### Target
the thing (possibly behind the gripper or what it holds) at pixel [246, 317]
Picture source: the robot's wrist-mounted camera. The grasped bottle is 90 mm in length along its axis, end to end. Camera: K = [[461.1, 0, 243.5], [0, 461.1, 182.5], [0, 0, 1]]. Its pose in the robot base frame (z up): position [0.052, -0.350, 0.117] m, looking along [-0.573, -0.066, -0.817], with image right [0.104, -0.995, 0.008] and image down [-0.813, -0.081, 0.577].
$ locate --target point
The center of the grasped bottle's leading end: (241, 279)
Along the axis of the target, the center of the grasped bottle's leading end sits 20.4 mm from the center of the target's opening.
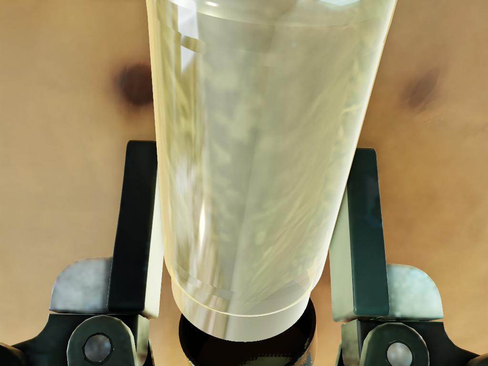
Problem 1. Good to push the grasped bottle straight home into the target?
No. Tilt the grasped bottle's back end 10° left and 7° away from the camera, pivoting on its leading end. Shift the grasped bottle 0.6 mm left and 2.7 mm away from the camera. Then guide it straight in.
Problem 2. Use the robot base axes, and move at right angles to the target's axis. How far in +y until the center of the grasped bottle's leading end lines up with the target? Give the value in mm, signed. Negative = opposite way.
+1.0
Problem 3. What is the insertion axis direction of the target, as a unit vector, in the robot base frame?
[-0.97, -0.23, 0.01]
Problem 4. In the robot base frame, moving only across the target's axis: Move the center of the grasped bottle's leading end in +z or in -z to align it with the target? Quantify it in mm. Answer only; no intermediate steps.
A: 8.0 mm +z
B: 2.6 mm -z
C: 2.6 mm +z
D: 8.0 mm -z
B
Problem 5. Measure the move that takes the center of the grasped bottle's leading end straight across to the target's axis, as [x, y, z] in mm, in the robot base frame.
[-0.2, 1.0, -2.6]
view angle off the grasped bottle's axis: 38°
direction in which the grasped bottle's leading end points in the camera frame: [-0.07, 0.76, 0.64]
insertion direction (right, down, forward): [0.12, 0.81, 0.57]
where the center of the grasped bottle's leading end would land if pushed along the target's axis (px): (249, 324)
